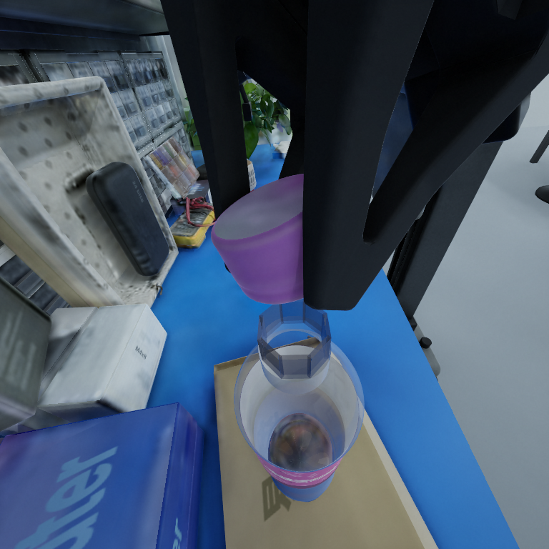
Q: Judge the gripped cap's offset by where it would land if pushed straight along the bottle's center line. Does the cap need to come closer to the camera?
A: Yes.
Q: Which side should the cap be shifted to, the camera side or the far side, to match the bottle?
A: The camera side, 3.3 mm.
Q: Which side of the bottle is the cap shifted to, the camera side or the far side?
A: The far side, 3.3 mm.
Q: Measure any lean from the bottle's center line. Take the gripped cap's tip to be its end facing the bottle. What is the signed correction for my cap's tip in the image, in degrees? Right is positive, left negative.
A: -18°
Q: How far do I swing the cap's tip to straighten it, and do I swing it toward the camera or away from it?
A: 3°, away from the camera
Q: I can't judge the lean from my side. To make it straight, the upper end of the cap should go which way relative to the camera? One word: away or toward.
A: toward
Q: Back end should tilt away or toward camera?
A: toward
